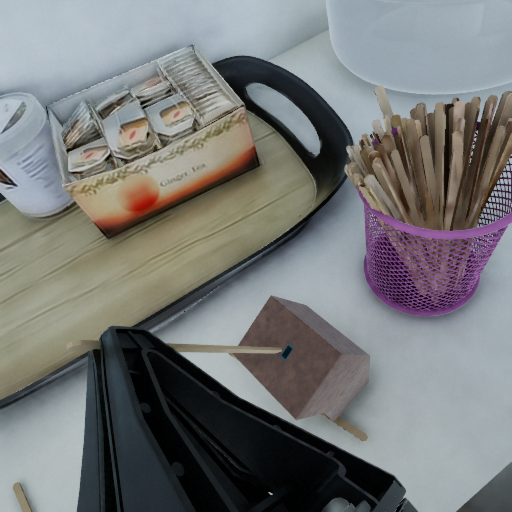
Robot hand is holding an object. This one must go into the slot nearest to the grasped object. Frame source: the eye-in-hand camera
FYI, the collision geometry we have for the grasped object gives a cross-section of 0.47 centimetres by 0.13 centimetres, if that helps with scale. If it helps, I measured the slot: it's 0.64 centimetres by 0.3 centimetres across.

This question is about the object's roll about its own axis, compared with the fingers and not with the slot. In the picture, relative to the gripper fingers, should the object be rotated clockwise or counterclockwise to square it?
It should be rotated counterclockwise.

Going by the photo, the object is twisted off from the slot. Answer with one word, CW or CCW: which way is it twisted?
CW
